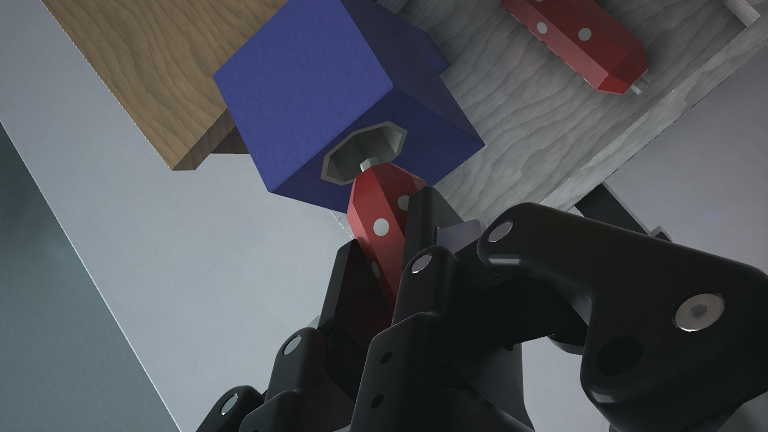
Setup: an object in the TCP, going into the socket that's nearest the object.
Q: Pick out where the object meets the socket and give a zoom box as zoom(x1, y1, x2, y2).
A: zoom(240, 80, 430, 270)
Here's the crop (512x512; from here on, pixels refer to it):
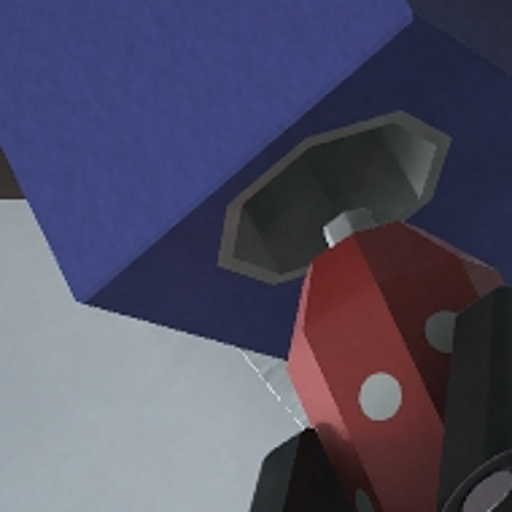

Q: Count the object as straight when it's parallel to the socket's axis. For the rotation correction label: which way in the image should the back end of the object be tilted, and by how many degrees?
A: Right, 4.3°

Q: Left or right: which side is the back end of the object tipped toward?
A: Left

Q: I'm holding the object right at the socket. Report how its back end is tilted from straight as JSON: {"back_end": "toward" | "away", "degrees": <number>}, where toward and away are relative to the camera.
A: {"back_end": "away", "degrees": 5.4}

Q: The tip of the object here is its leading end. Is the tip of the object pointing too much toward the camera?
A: Yes

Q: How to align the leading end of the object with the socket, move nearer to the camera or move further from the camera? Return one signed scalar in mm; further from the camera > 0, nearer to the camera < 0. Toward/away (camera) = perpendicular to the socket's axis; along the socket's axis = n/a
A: 2.9

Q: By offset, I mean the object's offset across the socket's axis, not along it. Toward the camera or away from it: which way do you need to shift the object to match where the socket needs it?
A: Away
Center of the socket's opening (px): (334,201)
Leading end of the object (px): (346,221)
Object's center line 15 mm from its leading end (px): (404,345)
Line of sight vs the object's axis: 67.3 degrees
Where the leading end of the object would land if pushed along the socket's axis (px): (328,190)
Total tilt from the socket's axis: 6.9 degrees
